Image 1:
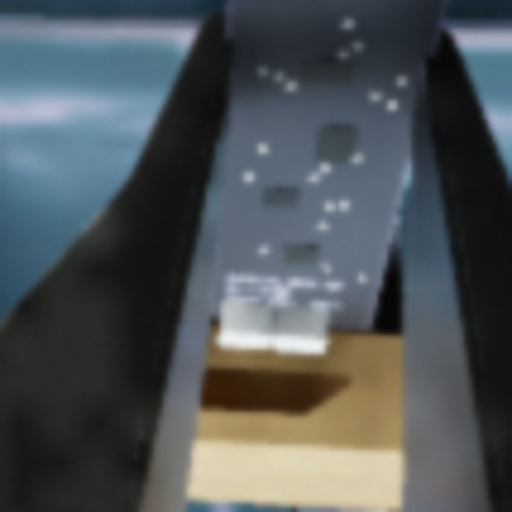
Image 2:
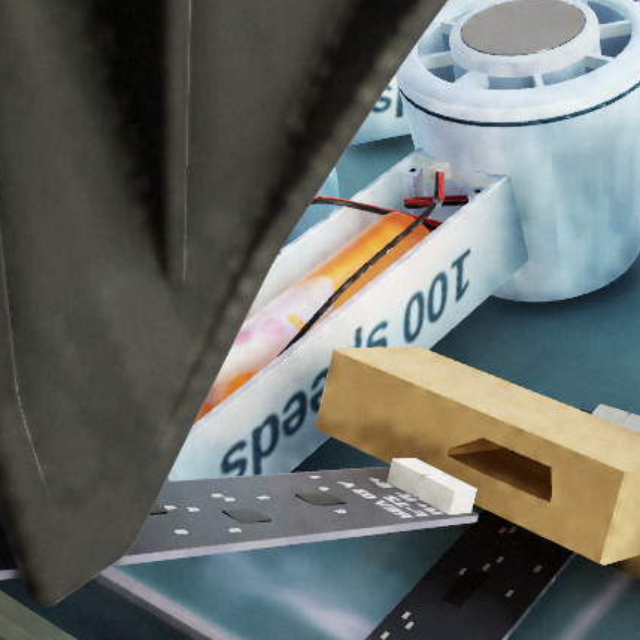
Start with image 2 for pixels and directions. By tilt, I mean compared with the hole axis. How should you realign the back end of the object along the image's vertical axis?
Tilt it down

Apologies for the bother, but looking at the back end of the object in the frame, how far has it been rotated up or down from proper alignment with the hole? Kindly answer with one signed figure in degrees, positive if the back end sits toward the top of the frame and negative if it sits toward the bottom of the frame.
+3°

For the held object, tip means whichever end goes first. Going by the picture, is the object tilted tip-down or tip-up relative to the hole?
tip-down

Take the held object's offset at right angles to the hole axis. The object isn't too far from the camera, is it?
Yes, it is.

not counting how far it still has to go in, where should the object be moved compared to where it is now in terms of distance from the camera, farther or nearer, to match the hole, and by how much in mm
nearer, 3.6 mm

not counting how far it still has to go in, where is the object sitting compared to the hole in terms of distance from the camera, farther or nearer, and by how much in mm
farther, 3.6 mm

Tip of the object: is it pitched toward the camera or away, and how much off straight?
Toward, 4°

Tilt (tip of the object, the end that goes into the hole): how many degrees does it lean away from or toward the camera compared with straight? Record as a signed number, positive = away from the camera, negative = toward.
-4°

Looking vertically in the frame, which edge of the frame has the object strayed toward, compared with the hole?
The bottom edge

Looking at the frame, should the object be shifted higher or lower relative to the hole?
Higher

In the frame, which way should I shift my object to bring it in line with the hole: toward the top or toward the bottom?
top
